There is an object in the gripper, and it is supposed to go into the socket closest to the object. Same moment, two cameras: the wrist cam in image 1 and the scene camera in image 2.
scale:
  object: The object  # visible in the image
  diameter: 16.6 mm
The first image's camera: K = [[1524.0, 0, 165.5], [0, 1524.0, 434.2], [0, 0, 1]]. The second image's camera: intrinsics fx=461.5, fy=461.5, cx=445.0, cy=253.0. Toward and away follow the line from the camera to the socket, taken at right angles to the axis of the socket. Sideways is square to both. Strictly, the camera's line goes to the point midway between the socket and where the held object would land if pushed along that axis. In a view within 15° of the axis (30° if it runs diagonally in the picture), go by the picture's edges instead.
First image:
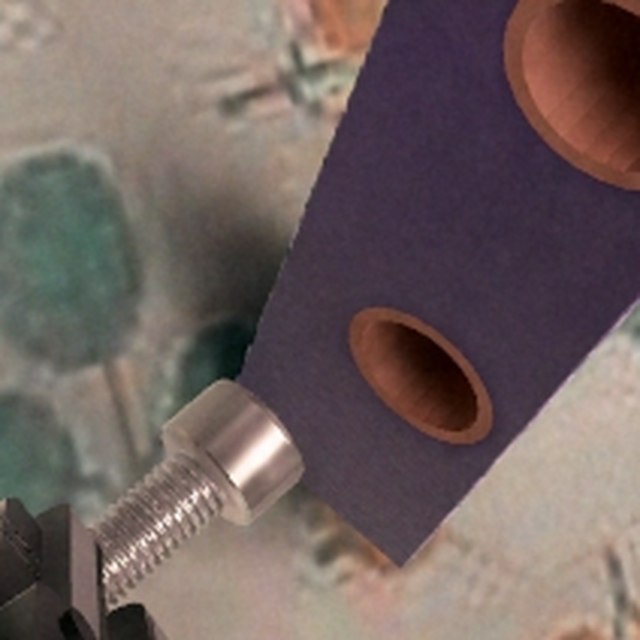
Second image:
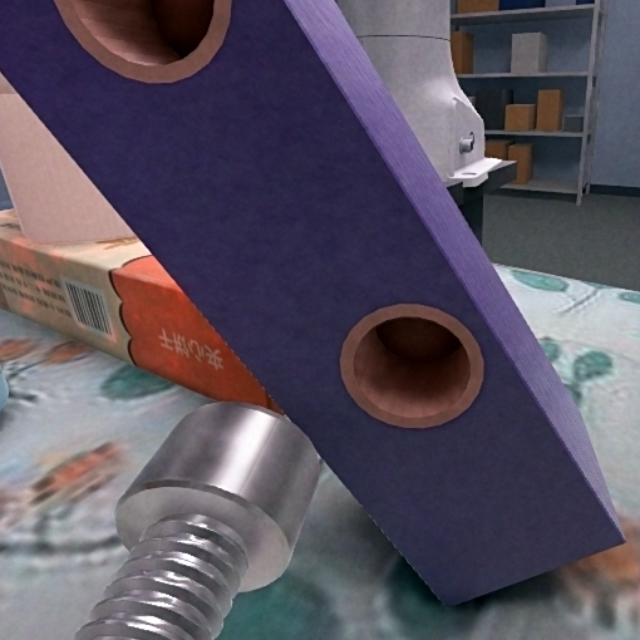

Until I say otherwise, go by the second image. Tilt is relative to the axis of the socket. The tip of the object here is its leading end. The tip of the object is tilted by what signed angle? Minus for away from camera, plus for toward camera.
+7°
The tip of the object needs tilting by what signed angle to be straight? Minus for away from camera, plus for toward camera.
-7°
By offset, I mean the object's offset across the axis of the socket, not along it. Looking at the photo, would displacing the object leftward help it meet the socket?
No
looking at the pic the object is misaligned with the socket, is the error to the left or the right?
to the left
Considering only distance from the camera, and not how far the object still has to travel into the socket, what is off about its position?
It is too close to the camera
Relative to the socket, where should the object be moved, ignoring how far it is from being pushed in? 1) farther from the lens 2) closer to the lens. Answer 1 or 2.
1
